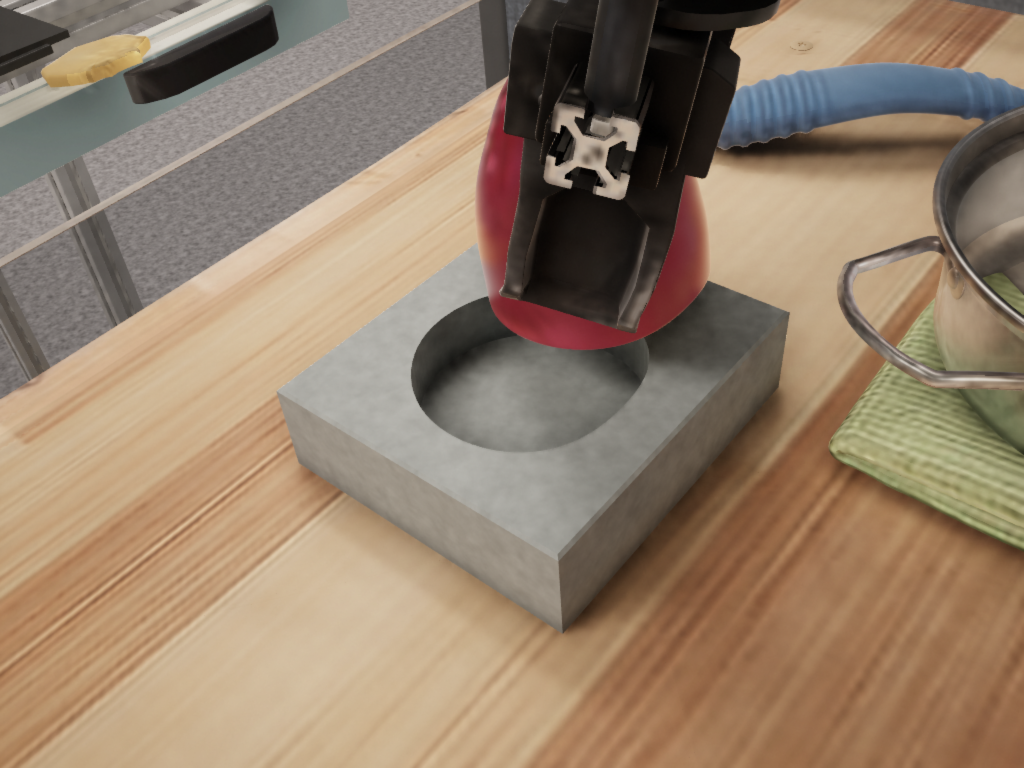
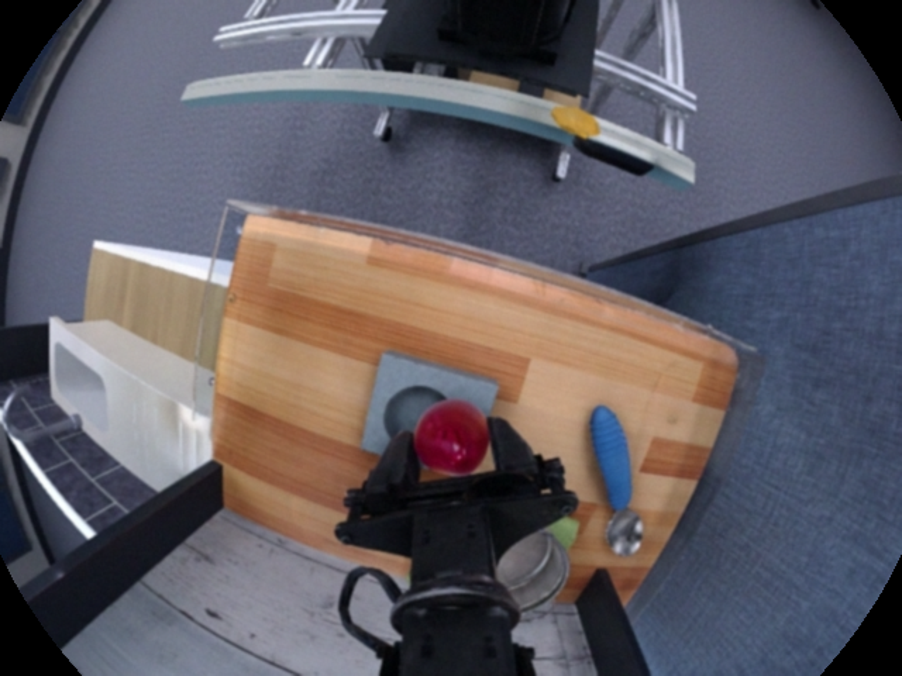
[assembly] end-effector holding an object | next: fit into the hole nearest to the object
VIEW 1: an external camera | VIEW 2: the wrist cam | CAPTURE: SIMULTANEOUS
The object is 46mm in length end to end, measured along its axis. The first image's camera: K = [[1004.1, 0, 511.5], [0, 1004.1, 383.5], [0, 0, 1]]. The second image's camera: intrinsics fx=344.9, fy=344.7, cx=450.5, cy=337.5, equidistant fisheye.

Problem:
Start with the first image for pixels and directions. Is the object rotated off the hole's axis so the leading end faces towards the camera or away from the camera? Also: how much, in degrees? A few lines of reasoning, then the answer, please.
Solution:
If it were straight, the object would be seen about 53° from end-on
It's seen about 56° from end-on
Its rear end leans 56 - 53 = 3° away from the camera, so its leading end points towards the camera
So: 3° towards

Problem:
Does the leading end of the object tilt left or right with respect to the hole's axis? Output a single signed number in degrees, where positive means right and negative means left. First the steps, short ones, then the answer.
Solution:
Leading end at [598, 279]
10 mm back along its center line: [592, 234]
If it were straight, that would be at [597, 235]
The difference has a component of 4.8 px left
At about 5.57 px/mm, that's 4.8 / 5.57 = 0.9 mm
Its rear end leans asin(0.9 / 10) = 5° that way, so its leading end points right
So: +5

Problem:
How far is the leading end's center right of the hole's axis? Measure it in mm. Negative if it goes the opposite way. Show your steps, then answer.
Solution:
Leading end at [598, 279], hole at [528, 363]
Gap along the axis ≈ 5.5 mm
Pushed straight in, it lands at [598, 303]
Its miss has a component of 71.9 px right
Scale that way ≈ 5.42 px/mm
Offset = 71.9 / 5.42 = 13.3 mm
So: +13.3

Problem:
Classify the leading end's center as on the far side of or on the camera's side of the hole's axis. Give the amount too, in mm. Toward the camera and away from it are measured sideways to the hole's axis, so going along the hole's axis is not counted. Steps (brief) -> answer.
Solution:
The first image: leading end at [598, 279], hole at [528, 363]
The second image: leading end at [452, 433], hole at [418, 420]
Let g be the gap along the axis, d the offset away from the first image's camera, and s the offset to the right in the first image
s ≈ 13.3 mm
In the first image it looks 14.6 mm out along the axis: 0.75 g + 0.66 d - 0.03 s = 14.6
In the second image it looks -0.5 mm out along the axis: 0.35 g - 0.67 d + 0.65 s = -0.5
Solving: g = 5.5 mm, d = 16.5 mm
So: 16.5 mm to the far side
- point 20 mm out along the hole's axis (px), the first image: [522, 273]
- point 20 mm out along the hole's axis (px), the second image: [414, 432]
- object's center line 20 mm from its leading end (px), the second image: [451, 443]
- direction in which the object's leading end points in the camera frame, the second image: [0.03, 0.01, 1.00]
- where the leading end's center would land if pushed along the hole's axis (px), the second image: [453, 430]

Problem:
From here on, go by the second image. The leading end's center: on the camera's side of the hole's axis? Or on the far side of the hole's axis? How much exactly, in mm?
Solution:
0.5 mm to the far side
